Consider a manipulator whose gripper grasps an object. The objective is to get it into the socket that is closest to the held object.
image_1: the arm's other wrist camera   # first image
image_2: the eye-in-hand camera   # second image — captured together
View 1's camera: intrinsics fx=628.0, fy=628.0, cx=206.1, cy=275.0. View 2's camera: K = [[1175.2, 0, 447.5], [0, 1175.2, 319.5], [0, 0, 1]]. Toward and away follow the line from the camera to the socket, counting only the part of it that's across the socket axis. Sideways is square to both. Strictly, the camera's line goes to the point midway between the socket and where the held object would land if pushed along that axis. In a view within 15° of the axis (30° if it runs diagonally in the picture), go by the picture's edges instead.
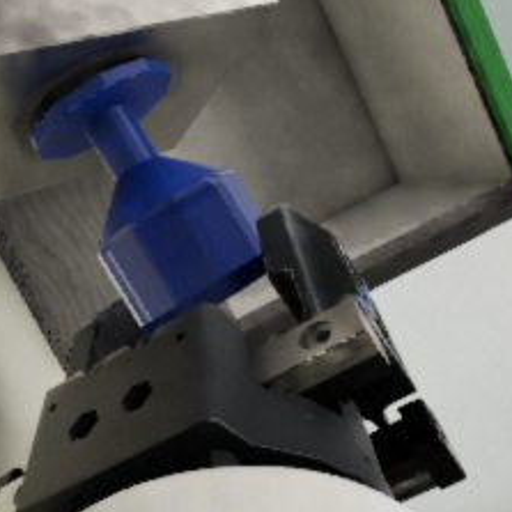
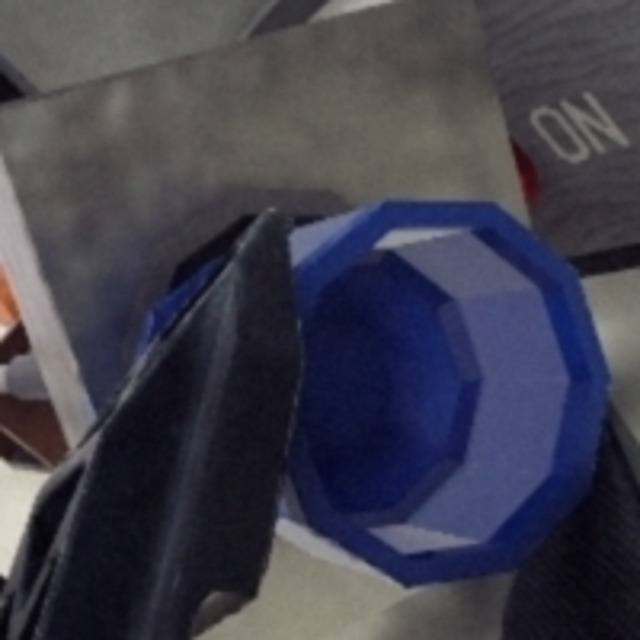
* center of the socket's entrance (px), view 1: (98,103)
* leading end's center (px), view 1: (98,106)
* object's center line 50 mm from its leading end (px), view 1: (192,257)
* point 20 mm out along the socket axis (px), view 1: (128,162)
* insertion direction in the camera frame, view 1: [-0.45, -0.88, 0.12]
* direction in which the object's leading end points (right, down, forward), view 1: [-0.52, -0.85, 0.00]
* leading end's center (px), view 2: (259,387)
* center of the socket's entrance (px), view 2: (283,343)
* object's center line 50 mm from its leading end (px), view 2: (398,389)
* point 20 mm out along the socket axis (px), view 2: (330,357)
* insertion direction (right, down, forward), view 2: [-0.48, -0.09, 0.87]
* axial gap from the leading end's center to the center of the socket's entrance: 4.6 mm
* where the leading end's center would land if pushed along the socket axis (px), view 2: (250,383)
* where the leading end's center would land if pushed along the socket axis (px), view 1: (91,92)

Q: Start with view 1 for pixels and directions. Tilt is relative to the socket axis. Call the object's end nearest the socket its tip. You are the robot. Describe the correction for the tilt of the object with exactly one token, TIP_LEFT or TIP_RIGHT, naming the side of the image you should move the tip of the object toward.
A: TIP_RIGHT

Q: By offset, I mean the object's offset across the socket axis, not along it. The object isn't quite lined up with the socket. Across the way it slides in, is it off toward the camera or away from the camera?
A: toward

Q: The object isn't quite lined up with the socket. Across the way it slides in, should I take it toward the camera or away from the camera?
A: away

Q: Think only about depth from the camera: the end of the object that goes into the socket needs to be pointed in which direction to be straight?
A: Away from the camera
